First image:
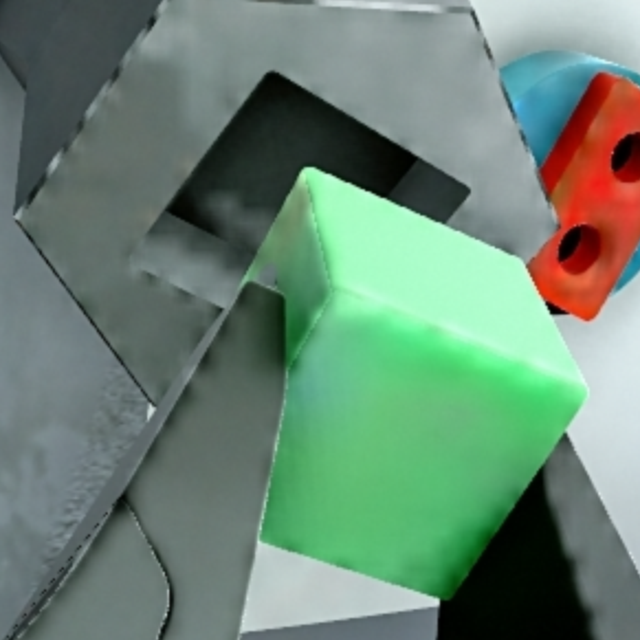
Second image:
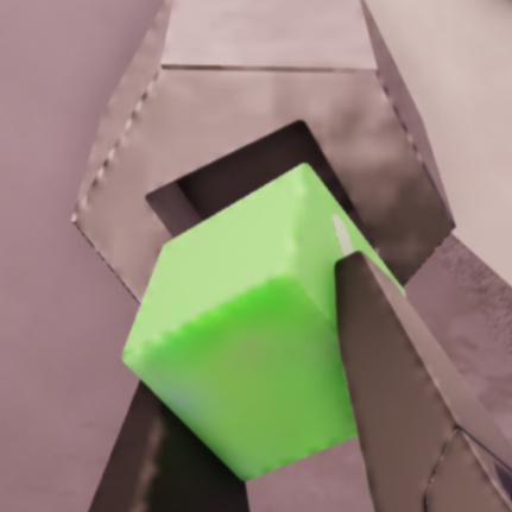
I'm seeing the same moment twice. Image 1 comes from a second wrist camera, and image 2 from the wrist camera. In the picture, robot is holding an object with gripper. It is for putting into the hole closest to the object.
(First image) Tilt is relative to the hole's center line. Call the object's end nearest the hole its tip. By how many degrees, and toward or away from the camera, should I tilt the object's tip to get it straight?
7 degrees, toward the camera.

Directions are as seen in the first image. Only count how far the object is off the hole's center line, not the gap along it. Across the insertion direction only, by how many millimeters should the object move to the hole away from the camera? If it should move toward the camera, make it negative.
-2.0 mm

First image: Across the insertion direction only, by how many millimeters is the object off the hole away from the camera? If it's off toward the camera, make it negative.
+2.0 mm

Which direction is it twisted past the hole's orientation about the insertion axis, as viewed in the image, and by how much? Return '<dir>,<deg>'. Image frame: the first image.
counterclockwise,8

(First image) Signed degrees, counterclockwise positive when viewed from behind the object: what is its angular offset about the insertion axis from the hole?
+8

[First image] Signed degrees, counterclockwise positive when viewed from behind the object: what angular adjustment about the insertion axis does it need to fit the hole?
-8

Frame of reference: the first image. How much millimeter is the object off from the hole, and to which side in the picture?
3.9 mm to the right

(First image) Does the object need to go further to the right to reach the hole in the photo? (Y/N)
N

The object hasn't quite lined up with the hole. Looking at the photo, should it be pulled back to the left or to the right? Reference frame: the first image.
It should be pulled back to the left.
